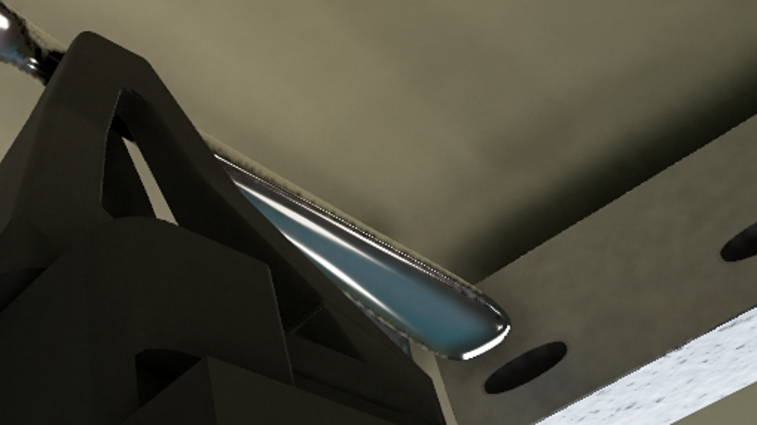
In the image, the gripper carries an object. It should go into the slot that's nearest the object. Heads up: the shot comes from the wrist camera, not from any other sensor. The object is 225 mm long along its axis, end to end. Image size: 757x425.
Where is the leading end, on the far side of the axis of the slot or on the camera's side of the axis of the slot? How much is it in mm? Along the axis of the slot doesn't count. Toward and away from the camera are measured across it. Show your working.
Leading end at [490, 345], slot at [524, 368]
Gap along the axis ≈ 5.3 mm
Pushed straight in, it lands at [504, 354]
Its miss has a component of 24.3 px away from the camera
Scale that way ≈ 4.38 px/mm
Offset = 24.3 / 4.38 = 5.5 mm
Answer: Far side, 5.5 mm
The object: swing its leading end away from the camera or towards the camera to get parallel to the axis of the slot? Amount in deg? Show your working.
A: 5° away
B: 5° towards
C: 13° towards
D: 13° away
Leading end at [490, 345]
50 mm back along its center line: [307, 228]
If it were straight, that would be at [340, 249]
The difference has a component of 44.3 px away from the camera
At about 3.85 px/mm, that's 44.3 / 3.85 = 11.5 mm
Its rear end leans asin(11.5 / 50) = 13° that way, so its leading end points towards the camera
Answer: D
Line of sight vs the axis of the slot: 34°
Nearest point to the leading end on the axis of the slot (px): [510, 359]
